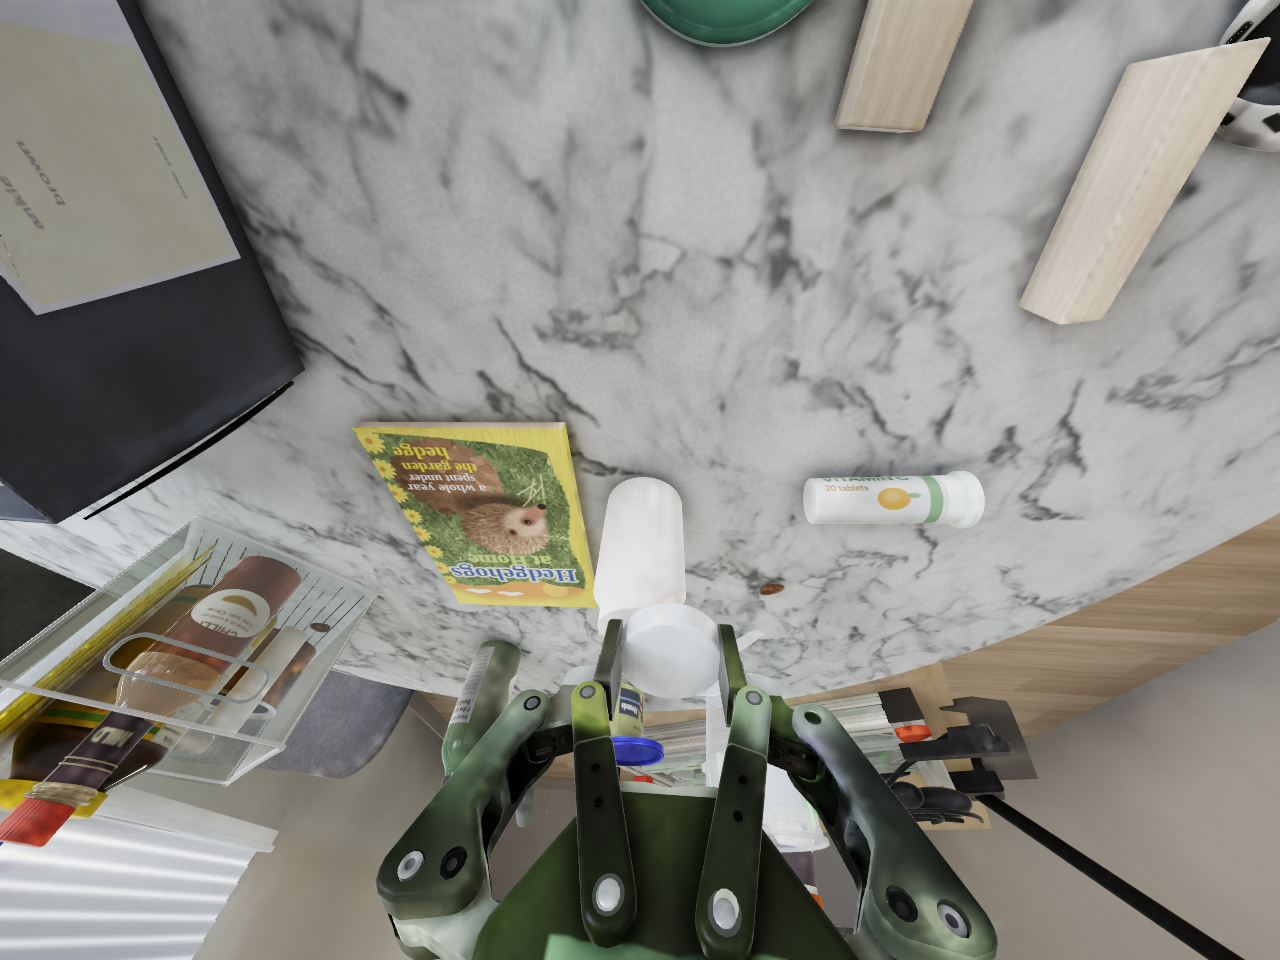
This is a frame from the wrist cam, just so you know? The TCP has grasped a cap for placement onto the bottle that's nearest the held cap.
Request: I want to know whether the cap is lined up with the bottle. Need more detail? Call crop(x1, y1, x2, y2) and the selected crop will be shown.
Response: crop(540, 460, 830, 750)
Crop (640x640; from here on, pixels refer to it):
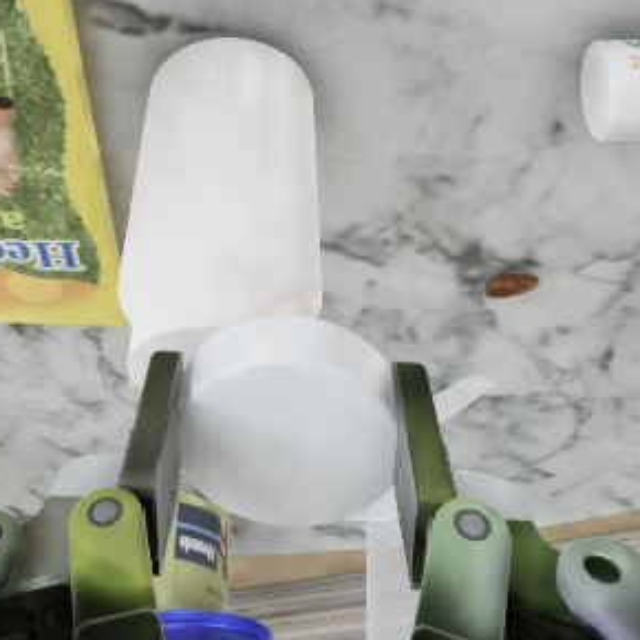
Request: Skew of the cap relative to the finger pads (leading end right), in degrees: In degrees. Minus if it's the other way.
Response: 0
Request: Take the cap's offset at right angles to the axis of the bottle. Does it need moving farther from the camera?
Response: Yes.
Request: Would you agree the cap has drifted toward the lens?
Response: Yes
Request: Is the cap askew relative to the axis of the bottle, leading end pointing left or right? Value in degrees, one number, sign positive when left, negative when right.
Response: -1
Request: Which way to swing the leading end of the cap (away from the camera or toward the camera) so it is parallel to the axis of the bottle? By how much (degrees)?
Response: toward, 17°
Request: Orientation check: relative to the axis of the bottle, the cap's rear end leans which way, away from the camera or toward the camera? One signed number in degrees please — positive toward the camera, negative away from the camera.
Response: 17
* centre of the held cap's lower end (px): [288, 399]
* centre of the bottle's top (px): [214, 374]
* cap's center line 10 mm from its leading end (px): [288, 437]
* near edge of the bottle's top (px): [213, 326]
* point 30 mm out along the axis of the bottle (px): [206, 512]
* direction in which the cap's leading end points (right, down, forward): [0.08, -0.41, 0.91]
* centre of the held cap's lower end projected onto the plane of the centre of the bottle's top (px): [287, 358]
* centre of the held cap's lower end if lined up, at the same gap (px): [212, 414]
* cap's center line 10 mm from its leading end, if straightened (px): [288, 446]
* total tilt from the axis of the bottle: 17°
